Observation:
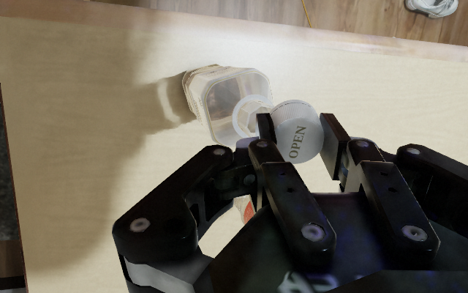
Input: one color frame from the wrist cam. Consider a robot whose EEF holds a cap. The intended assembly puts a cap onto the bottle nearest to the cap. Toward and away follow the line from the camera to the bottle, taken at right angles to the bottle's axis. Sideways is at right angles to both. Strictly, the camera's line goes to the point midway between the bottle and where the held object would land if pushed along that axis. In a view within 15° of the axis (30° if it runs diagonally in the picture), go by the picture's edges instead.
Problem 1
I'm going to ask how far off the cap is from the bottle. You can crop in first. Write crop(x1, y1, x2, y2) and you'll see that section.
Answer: crop(220, 60, 350, 190)
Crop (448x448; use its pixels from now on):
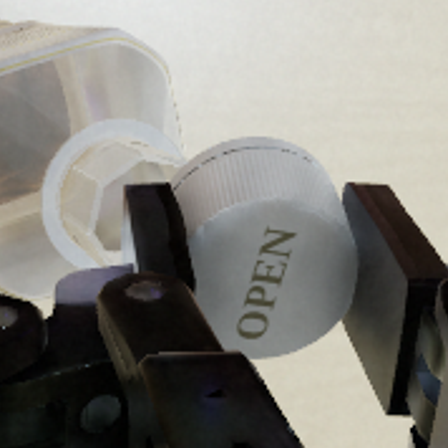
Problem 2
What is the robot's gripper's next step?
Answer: Swing the cap's back end 21.3° up in the image and 6.9° away from the camera, pivoting on its leading end. Move the cap 7.8 mm down in the image and 6.5 mm toward the camera. Then guide it straight on.
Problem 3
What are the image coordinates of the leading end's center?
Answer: (246, 219)
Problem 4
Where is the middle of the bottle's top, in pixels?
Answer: (151, 218)
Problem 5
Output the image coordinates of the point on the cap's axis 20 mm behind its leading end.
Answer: (264, 280)
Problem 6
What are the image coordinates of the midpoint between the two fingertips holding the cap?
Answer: (250, 238)
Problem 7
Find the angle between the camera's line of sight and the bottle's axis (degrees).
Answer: 24.4°
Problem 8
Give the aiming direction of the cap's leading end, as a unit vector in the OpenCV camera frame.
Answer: [0.02, -0.53, 0.84]
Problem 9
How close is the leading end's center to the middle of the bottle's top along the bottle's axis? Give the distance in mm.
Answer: 21.0 mm
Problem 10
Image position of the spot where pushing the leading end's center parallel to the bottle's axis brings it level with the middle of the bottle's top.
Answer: (198, 196)
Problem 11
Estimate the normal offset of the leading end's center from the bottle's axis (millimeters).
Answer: 10.2 mm
